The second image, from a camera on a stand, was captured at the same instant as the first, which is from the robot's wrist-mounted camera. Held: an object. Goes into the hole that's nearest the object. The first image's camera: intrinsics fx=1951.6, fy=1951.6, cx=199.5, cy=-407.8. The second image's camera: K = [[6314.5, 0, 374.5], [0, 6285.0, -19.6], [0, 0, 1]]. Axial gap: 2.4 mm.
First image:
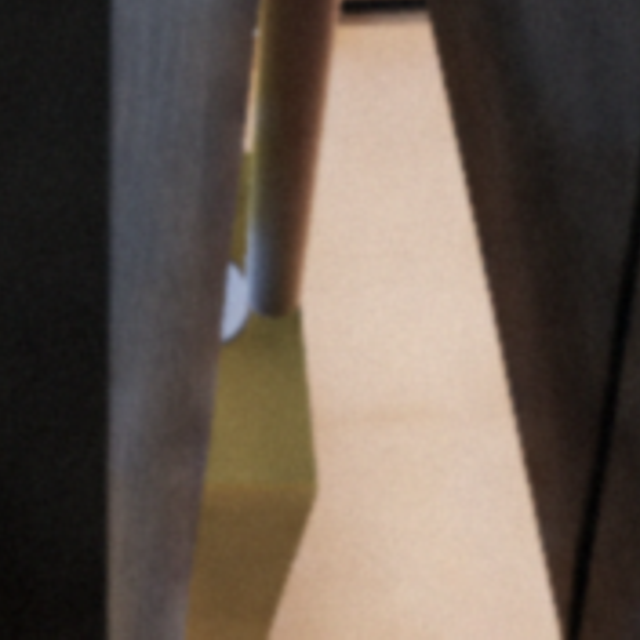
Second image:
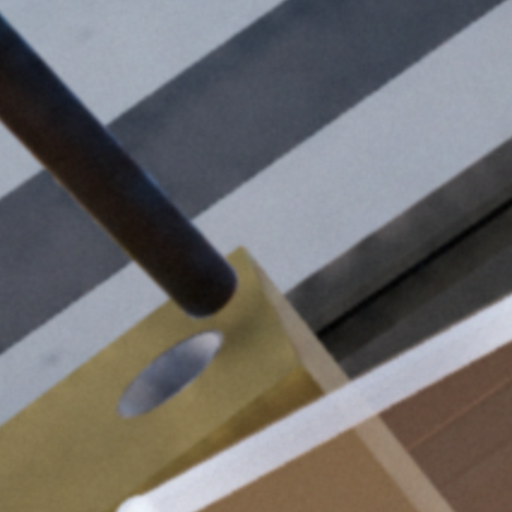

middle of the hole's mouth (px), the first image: [198, 297]
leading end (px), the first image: [272, 297]
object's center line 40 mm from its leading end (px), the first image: [295, 43]
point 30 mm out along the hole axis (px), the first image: [234, 115]
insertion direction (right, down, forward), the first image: [-0.09, 0.72, 0.69]
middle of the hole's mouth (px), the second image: [169, 373]
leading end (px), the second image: [220, 303]
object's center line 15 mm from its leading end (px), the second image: [85, 159]
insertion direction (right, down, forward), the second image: [0.58, 0.76, 0.29]
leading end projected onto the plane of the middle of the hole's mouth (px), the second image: [240, 327]
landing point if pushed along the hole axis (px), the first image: [269, 310]

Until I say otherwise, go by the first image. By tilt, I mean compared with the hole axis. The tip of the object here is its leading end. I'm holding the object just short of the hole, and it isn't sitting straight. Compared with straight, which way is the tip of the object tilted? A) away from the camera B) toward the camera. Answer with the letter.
A

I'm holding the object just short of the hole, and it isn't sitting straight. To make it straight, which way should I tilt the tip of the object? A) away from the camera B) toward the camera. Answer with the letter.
B

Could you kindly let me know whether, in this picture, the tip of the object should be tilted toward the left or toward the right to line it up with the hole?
The tip should be tilted toward the left.

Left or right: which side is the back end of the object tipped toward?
Left

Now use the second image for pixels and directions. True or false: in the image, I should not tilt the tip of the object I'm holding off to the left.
False

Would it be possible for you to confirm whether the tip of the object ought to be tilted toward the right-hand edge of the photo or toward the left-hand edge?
It ought to be tilted toward the left-hand edge.

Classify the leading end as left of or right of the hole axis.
right

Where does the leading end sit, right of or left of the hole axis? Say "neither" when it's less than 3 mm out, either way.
right
